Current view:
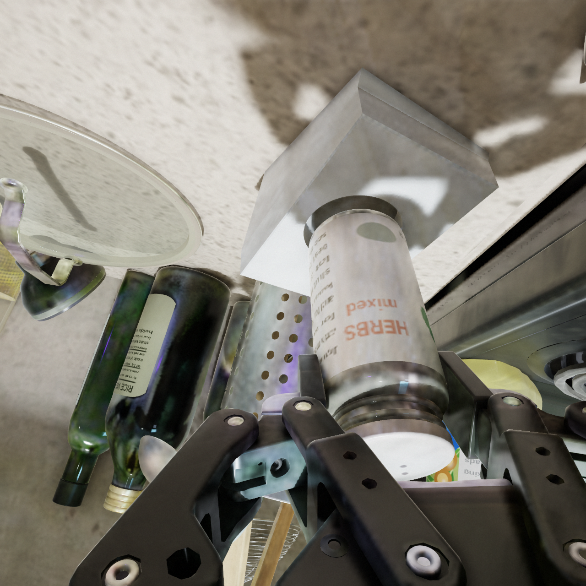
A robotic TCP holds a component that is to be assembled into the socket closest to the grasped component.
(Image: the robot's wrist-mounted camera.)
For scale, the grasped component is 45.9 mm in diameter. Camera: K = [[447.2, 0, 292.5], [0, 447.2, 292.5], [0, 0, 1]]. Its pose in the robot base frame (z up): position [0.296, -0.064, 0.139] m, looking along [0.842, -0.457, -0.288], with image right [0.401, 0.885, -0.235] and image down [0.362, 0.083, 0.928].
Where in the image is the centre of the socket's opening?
(352, 232)
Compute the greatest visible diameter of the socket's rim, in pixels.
100
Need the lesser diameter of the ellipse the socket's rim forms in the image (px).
67
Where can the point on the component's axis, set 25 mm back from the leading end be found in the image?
(361, 281)
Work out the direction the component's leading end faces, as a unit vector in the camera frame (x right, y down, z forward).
[-0.02, -0.74, 0.67]
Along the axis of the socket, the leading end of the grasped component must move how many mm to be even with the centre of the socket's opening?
4.0 mm
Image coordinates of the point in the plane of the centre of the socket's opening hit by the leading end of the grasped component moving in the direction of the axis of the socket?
(354, 237)
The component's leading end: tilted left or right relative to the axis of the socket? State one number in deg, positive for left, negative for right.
+1
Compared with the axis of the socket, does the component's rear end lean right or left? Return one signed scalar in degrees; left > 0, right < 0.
-1
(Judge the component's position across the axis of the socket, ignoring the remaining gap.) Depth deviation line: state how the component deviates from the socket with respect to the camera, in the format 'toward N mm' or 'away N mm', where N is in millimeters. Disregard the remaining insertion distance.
away 3.8 mm
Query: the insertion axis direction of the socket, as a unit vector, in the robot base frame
[0.18, -0.35, -0.92]
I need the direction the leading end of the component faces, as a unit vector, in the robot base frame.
[0.29, -0.38, -0.88]
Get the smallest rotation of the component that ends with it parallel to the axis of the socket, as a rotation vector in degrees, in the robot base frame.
[3, 6, -2]
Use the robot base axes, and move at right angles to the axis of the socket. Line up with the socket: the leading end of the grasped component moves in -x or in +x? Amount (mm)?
3.8 mm -x
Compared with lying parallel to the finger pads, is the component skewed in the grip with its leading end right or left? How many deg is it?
0 deg
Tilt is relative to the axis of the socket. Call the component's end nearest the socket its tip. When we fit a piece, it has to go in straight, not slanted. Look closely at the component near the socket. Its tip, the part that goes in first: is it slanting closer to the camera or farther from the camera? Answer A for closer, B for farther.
B
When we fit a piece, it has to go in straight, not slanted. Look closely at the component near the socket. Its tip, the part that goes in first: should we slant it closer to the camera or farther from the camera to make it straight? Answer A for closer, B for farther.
A
